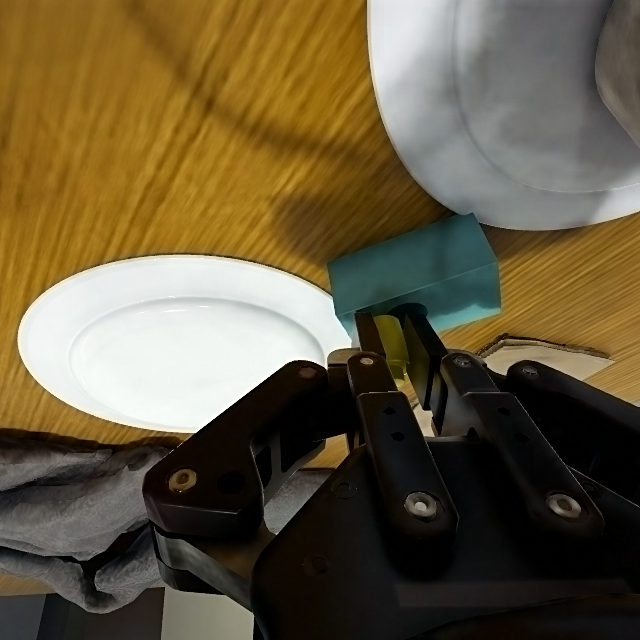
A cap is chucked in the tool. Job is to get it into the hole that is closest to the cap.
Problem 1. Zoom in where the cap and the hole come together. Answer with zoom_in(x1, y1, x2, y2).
zoom_in(300, 240, 480, 420)
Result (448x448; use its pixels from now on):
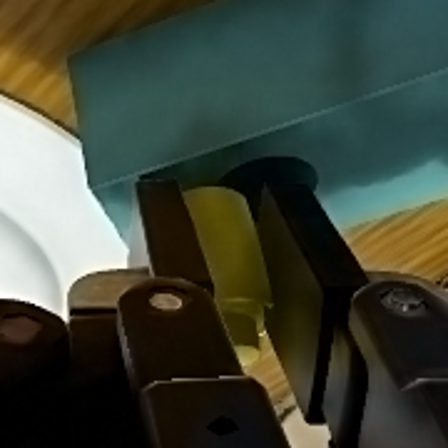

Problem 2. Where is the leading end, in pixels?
(201, 210)

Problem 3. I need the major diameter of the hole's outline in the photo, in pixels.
111

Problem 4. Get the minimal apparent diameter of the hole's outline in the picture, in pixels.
61

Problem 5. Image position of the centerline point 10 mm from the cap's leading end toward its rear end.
(211, 262)

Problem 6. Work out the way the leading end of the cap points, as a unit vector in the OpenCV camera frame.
[-0.08, -0.84, 0.53]

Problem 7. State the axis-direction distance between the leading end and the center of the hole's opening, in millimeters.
3

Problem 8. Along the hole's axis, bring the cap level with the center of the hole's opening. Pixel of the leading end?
(198, 197)

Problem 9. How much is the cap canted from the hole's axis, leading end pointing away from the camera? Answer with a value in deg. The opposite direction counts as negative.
-4

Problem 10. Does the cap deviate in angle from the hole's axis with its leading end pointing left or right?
Right
